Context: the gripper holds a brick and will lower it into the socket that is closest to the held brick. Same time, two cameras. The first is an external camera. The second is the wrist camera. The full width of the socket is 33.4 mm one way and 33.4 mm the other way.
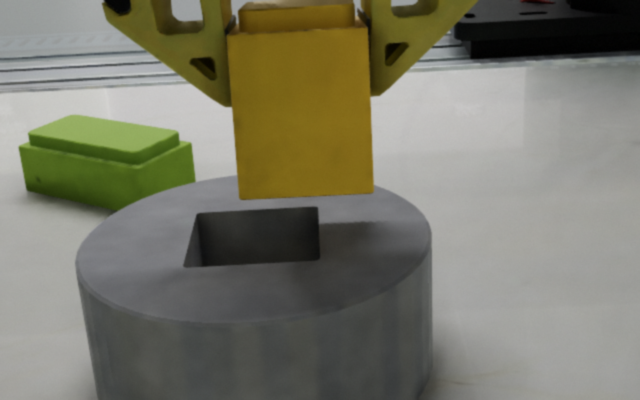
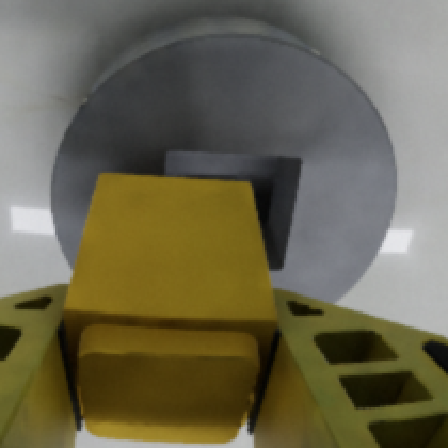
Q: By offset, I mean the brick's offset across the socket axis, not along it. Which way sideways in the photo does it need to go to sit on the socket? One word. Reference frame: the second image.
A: right
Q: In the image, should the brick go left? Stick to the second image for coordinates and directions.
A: No
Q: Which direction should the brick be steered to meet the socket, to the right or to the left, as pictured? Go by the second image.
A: It should be steered to the right.
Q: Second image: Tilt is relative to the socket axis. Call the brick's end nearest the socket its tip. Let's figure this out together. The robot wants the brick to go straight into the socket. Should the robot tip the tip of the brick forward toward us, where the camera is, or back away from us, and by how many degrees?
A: Back away from us, 7 degrees.
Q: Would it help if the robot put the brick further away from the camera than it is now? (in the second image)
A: Yes
